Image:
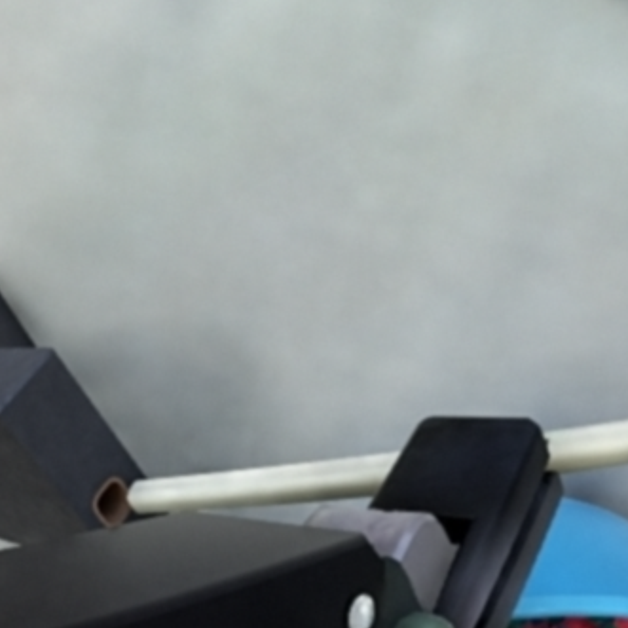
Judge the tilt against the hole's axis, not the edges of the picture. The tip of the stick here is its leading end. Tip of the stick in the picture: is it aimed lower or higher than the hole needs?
lower

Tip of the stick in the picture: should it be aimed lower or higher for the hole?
higher

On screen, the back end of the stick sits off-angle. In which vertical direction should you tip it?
Down

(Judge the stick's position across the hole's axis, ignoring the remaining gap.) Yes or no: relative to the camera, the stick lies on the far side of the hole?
Yes

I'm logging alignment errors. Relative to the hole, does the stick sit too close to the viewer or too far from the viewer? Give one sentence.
It sits too far from the viewer.

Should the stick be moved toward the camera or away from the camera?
toward the camera

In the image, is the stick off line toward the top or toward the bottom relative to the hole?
Toward the top

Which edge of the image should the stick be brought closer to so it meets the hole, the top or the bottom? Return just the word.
bottom

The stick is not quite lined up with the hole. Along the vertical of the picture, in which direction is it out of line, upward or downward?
Upward

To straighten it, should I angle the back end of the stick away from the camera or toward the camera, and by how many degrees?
Toward the camera, 6.3 degrees
